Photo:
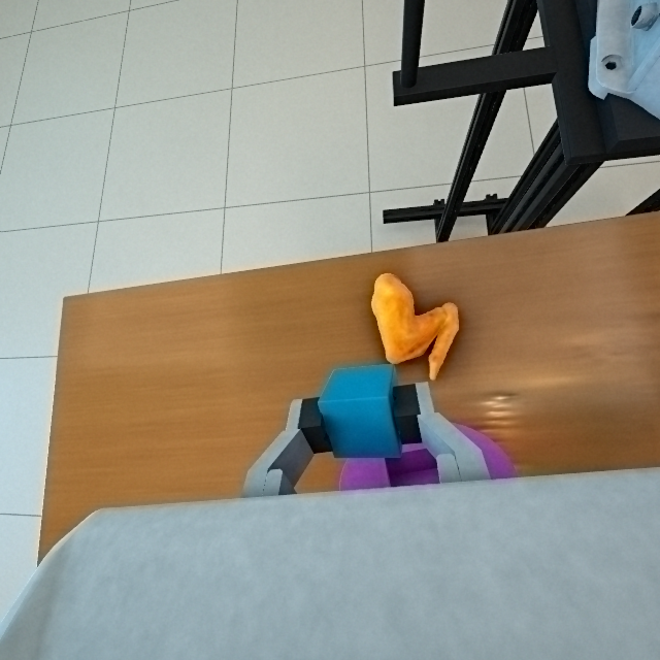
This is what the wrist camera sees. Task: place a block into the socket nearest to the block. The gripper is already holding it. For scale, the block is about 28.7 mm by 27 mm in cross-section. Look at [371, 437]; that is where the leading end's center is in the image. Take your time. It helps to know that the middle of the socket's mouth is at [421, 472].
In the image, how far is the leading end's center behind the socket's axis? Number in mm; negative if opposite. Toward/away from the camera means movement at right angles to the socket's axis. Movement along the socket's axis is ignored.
-2.0

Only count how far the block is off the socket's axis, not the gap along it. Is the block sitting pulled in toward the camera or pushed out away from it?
Pulled in toward the camera, 2.0 mm.

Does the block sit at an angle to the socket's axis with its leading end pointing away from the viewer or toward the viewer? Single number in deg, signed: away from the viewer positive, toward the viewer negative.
-0.7

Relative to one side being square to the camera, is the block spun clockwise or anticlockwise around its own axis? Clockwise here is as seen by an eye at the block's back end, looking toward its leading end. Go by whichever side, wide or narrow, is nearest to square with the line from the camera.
Clockwise

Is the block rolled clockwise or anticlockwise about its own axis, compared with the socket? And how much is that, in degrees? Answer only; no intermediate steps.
Clockwise, 13.1 degrees

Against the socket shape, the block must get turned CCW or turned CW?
CCW

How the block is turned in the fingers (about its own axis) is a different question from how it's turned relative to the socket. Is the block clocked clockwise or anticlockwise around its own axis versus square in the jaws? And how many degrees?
Clockwise, 6.7 degrees
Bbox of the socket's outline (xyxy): [383, 444, 468, 505]
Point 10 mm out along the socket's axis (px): [418, 456]
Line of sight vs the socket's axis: 45.0 degrees
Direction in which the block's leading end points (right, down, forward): [0.24, 0.91, 0.32]
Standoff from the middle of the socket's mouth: 26.9 mm
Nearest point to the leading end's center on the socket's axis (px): [412, 426]
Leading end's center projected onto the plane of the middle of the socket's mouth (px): [382, 482]
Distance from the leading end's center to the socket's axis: 18.9 mm
